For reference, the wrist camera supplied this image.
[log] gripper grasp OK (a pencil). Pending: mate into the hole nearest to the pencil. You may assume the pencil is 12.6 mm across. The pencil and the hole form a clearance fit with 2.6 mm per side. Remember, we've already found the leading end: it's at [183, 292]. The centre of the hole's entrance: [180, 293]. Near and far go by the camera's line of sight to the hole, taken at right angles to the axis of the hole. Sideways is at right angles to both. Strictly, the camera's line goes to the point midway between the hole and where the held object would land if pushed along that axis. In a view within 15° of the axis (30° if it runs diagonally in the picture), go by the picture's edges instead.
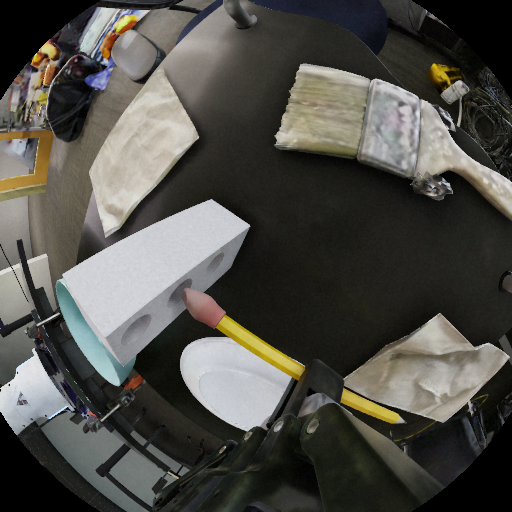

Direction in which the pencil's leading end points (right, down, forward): [-0.81, -0.57, 0.08]
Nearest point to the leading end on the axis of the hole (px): [182, 295]
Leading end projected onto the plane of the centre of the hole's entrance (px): [181, 290]

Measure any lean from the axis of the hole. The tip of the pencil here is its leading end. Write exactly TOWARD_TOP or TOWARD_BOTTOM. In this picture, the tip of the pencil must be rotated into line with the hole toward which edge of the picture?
TOWARD_TOP

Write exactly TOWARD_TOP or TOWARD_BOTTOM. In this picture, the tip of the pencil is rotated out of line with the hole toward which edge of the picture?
TOWARD_BOTTOM

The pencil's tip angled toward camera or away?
toward
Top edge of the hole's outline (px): [192, 279]
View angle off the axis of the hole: 72.1°

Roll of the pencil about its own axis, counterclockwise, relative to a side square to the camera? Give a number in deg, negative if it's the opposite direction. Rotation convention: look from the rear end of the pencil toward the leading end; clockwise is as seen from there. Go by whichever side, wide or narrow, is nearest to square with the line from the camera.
-30.6
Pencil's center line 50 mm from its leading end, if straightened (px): [271, 359]
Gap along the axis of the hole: 1 mm

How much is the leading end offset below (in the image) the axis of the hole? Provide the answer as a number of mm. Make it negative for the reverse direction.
-1

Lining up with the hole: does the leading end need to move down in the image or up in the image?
Down
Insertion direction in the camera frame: [-0.80, -0.58, 0.13]
